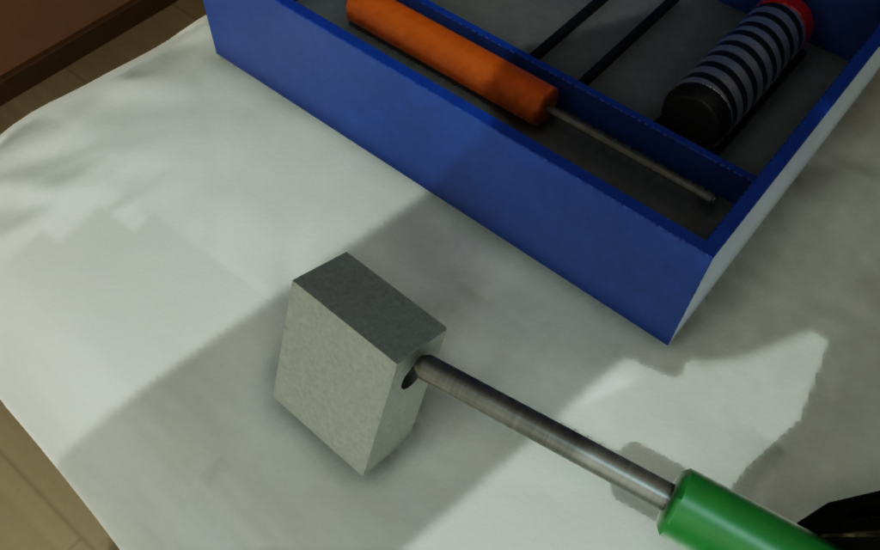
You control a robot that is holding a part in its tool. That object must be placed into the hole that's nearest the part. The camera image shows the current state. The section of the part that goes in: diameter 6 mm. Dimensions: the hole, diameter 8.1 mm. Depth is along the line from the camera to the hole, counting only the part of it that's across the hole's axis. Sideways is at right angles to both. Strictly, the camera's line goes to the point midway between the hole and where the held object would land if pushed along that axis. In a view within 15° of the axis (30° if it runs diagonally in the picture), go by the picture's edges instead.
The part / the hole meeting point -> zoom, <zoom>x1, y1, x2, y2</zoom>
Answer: <zoom>380, 310, 540, 470</zoom>
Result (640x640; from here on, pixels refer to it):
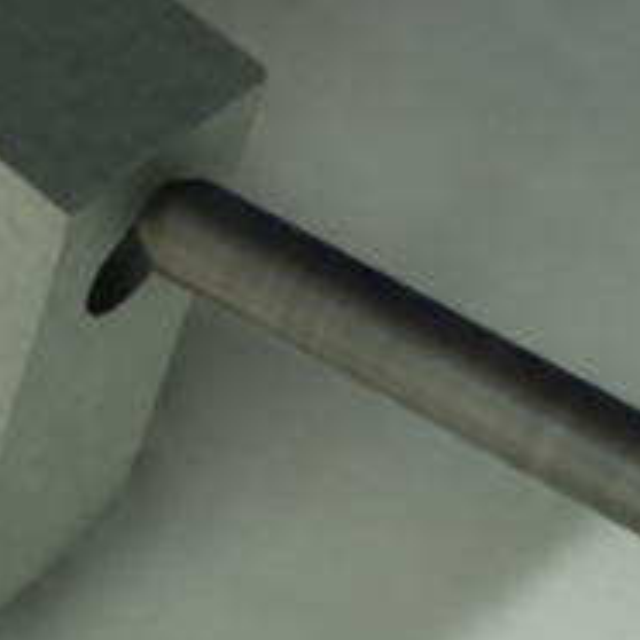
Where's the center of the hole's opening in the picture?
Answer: [134, 258]
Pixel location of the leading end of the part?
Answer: [150, 209]
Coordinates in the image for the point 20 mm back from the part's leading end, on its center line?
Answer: [465, 379]
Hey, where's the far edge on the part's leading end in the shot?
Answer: [158, 217]
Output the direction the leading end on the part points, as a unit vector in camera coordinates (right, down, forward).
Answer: [-0.86, -0.43, 0.26]
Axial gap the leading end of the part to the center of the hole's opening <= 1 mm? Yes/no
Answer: yes
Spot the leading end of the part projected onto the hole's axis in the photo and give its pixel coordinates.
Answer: [141, 264]
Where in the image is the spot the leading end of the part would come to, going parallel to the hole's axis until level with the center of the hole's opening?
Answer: [142, 203]
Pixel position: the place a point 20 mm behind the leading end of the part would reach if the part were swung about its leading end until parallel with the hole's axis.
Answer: [427, 428]
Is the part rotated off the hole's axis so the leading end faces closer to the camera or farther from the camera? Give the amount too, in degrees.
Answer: 5.1° closer
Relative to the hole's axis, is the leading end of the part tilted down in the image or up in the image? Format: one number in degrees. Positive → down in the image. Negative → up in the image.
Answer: 9.8
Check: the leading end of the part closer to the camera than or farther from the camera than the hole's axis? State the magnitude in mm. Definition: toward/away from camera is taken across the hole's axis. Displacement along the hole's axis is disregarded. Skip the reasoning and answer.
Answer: 4.9 mm closer
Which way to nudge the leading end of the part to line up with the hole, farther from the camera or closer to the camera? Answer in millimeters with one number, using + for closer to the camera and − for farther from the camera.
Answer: -4.9
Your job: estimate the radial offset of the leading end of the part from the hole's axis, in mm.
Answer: 5.6
